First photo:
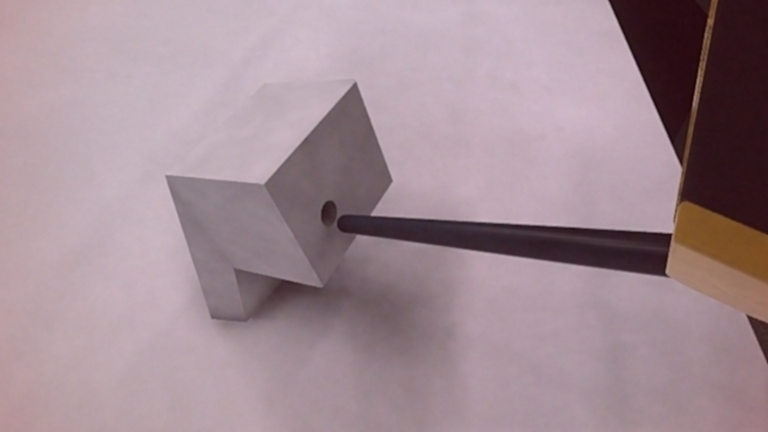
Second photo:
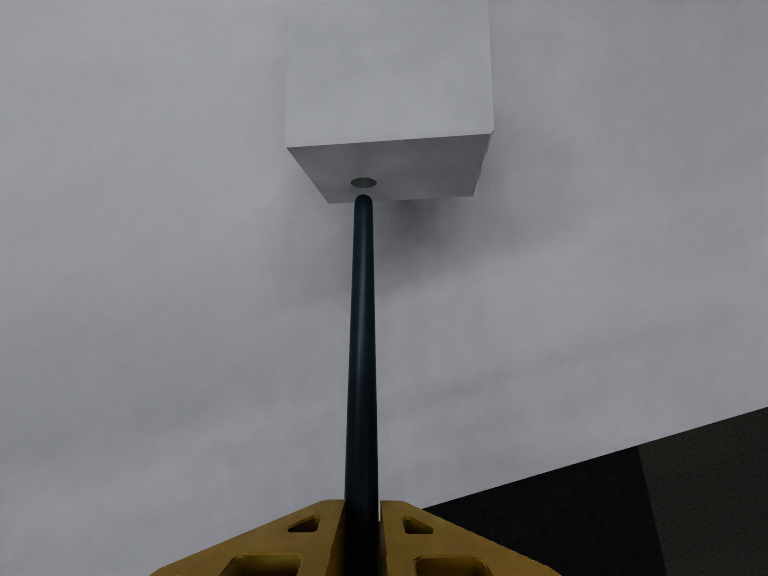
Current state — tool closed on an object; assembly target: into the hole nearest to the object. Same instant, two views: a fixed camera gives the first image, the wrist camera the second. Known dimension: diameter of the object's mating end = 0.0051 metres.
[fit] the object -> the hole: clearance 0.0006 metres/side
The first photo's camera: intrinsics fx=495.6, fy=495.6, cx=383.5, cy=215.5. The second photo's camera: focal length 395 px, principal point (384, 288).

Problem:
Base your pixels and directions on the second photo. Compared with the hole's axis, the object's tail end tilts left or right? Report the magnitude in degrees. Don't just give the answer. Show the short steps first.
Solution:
Leading end at (363, 195)
50 mm back along its center line: (362, 408)
If it were straight, that would be at (363, 406)
The difference has a component of 1.3 px left
At about 4.47 px/mm, that's 1.3 / 4.47 = 0.3 mm
Its tail end leans asin(0.3 / 50) = 0° that way
=> 0 deg
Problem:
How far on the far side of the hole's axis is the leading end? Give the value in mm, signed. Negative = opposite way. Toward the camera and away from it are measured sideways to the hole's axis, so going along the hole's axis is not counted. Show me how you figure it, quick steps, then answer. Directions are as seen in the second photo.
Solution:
The second photo: leading end at (363, 195), hole at (363, 182)
The first photo: leading end at (339, 223), hole at (329, 213)
Let g be the gap along the axis, d the offset away from the second photo's camera, and s the offset to the right in the second photo
s ≈ 0.0 mm
In the second photo it looks 2.9 mm out along the axis: 0.92 g + 0.39 d = 2.9
In the first photo it looks 2.0 mm across the axis (down is positive): 0.79 d - 0.61 s = 2.0
Solving: g = 2.1 mm, d = 2.5 mm
=> 2.5
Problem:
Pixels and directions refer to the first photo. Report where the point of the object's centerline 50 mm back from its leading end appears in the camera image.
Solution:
(556, 244)
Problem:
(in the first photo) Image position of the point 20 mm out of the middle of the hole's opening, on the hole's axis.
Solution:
(403, 222)
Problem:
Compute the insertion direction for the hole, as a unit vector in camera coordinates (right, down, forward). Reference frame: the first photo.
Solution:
[-0.85, -0.10, 0.52]
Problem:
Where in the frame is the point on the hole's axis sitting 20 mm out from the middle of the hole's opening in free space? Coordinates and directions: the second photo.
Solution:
(363, 265)
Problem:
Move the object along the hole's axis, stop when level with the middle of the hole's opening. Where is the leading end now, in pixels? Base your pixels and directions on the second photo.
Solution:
(363, 186)
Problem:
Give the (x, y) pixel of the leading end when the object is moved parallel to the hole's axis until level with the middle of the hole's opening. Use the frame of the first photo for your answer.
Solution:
(331, 222)
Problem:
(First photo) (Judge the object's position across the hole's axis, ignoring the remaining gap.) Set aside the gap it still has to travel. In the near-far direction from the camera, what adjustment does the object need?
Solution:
Move it nearer the camera.
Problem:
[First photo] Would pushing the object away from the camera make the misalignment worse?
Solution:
Yes
